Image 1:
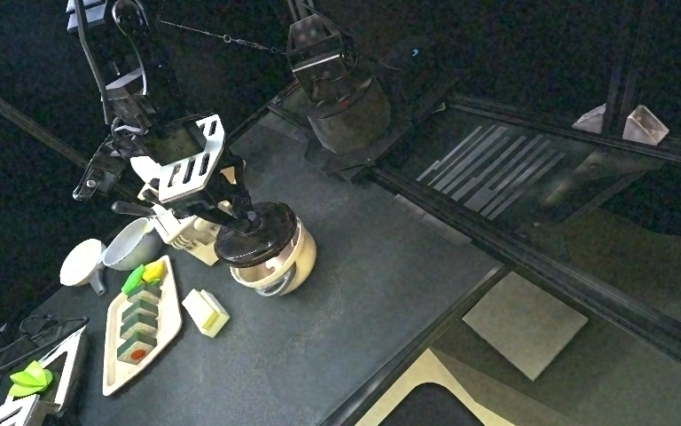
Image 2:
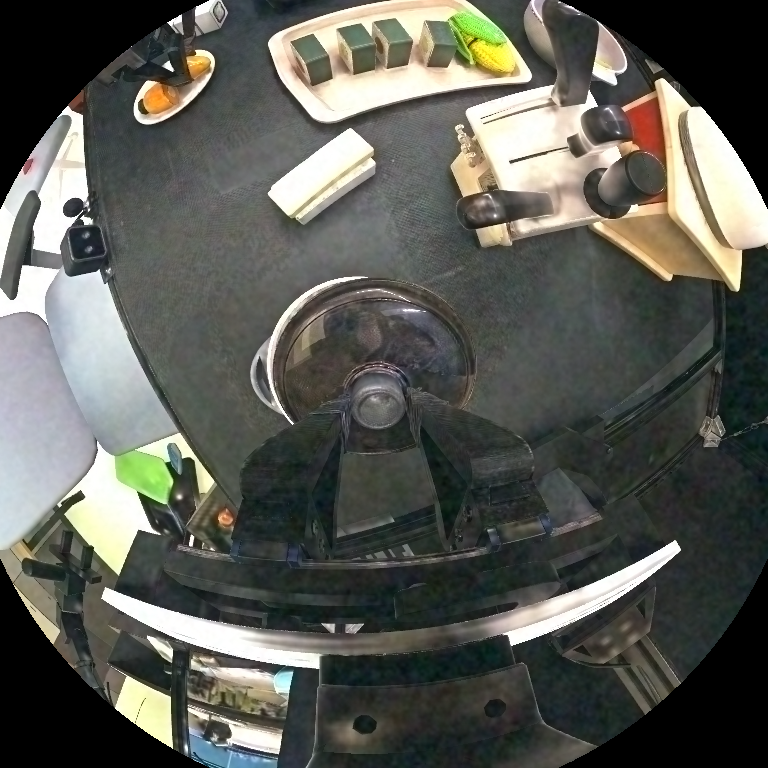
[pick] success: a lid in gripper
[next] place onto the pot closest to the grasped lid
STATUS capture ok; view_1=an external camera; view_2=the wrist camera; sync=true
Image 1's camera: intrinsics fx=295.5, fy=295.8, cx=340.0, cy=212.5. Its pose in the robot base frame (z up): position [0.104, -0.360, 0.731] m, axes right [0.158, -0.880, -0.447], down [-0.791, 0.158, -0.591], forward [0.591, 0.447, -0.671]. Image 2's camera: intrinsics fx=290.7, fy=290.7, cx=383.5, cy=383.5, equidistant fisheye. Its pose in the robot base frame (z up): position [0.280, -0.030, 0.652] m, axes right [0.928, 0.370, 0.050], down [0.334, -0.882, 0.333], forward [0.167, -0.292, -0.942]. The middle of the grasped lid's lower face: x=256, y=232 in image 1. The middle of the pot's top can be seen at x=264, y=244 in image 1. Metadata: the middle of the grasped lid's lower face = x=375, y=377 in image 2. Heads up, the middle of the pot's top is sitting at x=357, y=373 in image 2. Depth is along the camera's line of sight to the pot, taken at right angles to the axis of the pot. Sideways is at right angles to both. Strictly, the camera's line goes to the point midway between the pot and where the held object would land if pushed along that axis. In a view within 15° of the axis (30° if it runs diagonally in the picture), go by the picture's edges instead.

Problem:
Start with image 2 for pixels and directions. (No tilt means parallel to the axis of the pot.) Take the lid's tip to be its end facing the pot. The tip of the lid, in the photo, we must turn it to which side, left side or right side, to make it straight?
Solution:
right

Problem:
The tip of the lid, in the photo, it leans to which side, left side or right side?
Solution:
left

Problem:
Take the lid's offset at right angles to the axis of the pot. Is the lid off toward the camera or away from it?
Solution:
toward

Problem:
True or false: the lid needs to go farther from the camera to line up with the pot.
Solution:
True
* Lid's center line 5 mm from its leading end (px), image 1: x=255, y=230
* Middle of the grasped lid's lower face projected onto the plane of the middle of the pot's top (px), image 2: x=375, y=370
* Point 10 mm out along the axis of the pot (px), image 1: x=259, y=240
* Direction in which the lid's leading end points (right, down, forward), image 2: [-0.08, -0.55, 0.83]
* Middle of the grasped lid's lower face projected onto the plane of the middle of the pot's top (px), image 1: x=263, y=238
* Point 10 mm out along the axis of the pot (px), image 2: x=356, y=378

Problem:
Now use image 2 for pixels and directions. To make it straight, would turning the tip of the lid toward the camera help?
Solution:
No
